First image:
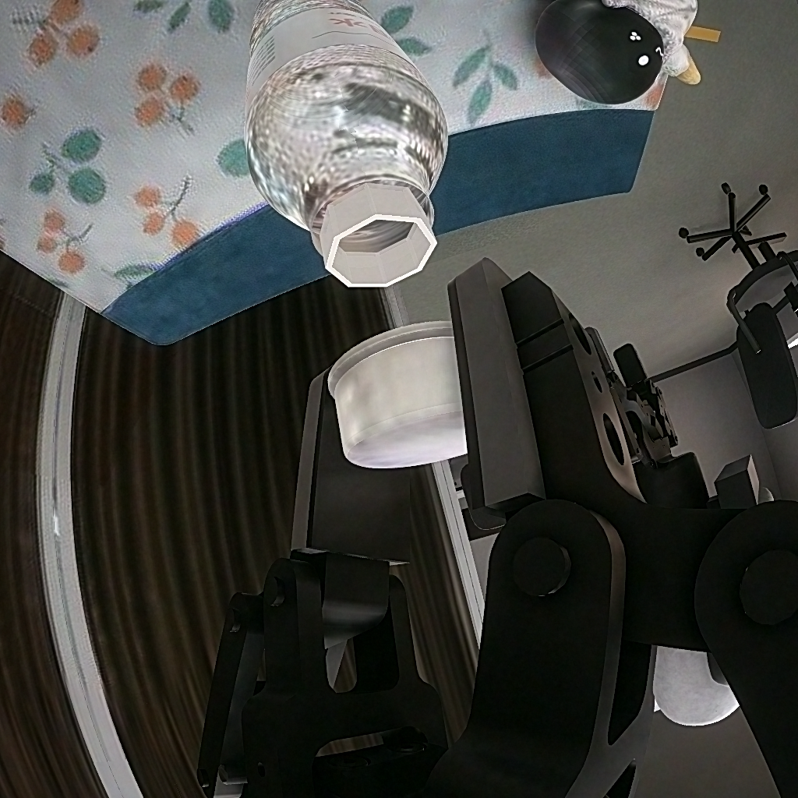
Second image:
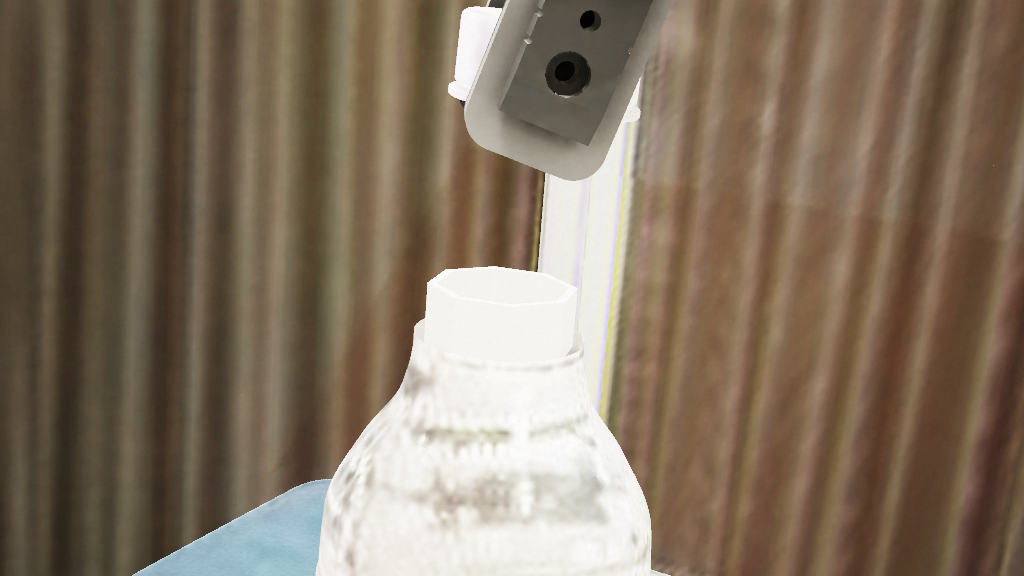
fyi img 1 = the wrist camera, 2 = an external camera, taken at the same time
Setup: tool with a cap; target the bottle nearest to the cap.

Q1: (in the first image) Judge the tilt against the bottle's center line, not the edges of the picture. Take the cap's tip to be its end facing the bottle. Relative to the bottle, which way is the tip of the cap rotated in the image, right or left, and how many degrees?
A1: Right, 3 degrees
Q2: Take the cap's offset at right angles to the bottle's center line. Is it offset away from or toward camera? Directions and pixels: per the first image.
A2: Toward
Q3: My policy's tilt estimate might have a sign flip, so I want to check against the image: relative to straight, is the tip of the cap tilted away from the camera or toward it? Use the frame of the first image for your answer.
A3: The tip is tilted away from the camera.
